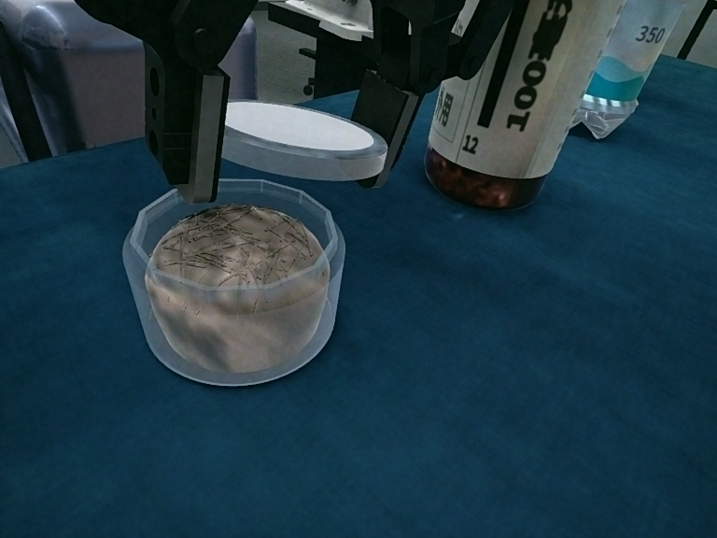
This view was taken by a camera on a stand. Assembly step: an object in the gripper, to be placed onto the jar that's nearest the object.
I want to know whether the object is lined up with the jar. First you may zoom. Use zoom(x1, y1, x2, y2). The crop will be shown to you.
zoom(80, 40, 500, 460)
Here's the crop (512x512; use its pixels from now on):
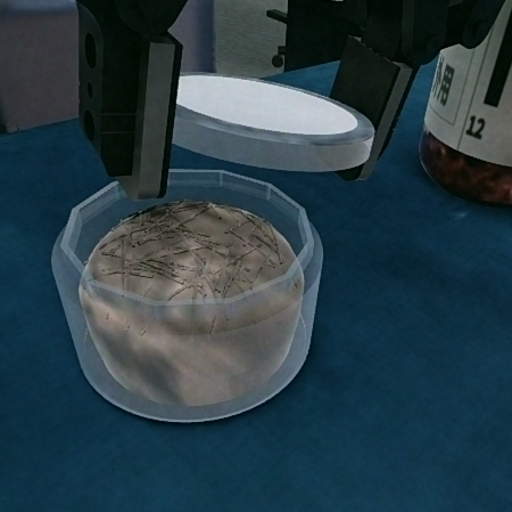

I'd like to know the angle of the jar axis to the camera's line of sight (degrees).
56 degrees

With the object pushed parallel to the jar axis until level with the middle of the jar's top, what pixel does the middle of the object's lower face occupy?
(257, 161)

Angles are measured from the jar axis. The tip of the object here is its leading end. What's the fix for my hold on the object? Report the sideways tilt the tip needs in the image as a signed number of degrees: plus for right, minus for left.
6°

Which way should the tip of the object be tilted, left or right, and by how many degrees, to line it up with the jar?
Right, 6 degrees

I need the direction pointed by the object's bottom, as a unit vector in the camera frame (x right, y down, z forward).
[-0.21, 0.85, 0.49]

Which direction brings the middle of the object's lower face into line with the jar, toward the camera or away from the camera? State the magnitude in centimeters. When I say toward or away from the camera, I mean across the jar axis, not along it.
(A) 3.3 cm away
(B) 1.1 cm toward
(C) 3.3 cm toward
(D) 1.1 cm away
C

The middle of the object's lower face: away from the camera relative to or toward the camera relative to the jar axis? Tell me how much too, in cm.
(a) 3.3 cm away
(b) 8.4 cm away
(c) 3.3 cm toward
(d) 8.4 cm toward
a

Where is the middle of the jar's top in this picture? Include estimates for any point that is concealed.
(194, 225)

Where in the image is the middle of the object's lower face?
(258, 128)

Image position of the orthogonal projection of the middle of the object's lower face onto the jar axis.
(192, 188)

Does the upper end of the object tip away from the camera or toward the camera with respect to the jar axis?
Away

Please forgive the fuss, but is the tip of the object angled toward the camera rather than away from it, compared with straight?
Yes

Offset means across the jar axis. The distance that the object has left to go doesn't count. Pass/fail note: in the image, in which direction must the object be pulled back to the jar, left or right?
Left

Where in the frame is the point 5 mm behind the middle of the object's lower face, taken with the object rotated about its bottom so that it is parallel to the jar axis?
(259, 110)
